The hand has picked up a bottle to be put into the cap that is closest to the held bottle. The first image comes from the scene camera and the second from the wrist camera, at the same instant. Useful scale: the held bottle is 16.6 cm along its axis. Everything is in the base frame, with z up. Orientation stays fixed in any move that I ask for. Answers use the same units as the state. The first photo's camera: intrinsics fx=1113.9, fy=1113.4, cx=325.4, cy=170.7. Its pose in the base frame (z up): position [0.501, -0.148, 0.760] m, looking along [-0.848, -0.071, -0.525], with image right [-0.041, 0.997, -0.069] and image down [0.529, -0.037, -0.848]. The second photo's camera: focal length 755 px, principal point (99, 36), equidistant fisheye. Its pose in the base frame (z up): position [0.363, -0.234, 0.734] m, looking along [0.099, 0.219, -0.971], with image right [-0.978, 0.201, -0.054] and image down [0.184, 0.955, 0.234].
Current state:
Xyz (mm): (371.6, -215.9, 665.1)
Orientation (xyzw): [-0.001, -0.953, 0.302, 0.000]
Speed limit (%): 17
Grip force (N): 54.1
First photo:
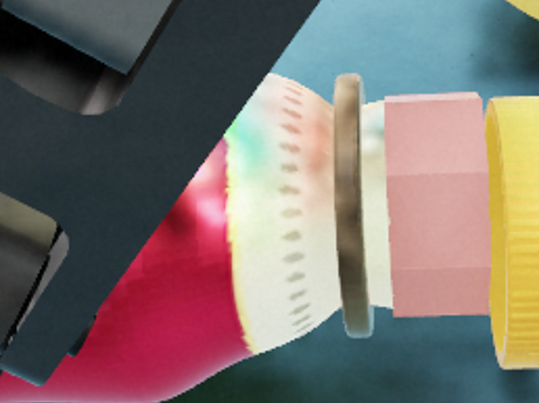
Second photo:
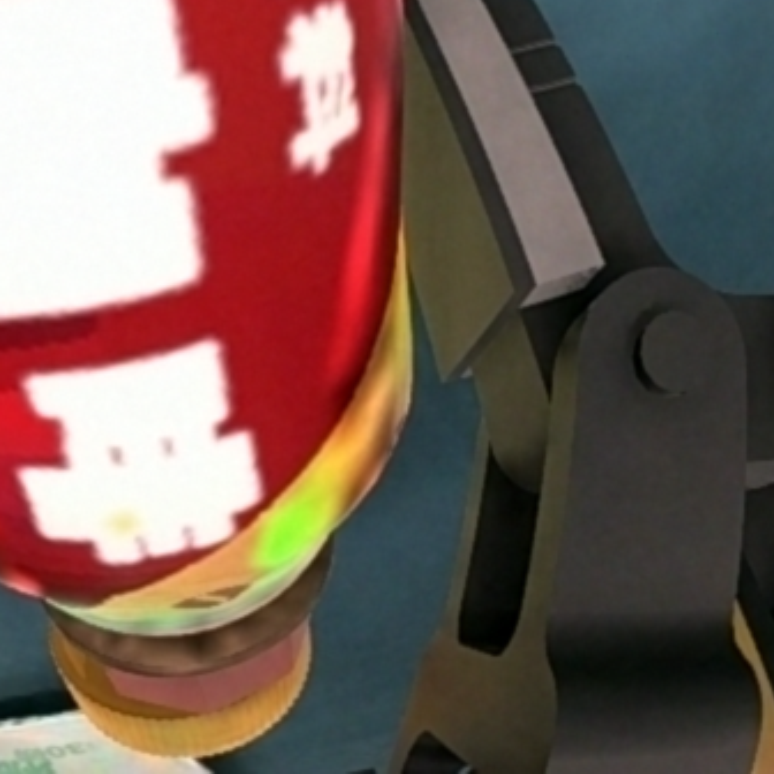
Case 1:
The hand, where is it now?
(371.6, -215.9, 665.1)
